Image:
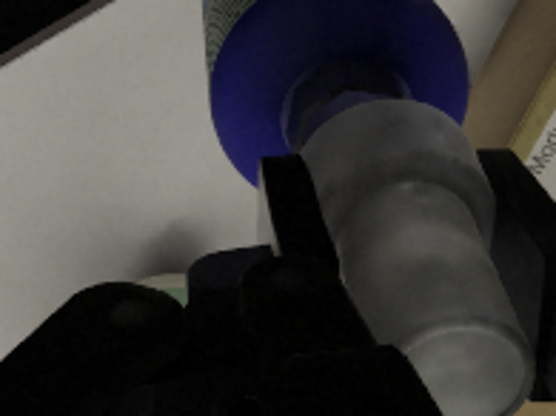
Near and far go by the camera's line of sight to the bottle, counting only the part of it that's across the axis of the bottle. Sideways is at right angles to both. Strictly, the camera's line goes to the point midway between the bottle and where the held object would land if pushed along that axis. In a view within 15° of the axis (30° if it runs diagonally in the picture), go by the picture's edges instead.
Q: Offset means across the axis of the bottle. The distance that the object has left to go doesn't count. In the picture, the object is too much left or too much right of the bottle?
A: Too much right
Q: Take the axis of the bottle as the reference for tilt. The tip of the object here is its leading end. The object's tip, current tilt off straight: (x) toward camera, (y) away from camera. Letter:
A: x
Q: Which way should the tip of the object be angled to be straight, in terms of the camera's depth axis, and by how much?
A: Away from the camera, 6°
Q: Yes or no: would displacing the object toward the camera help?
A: No
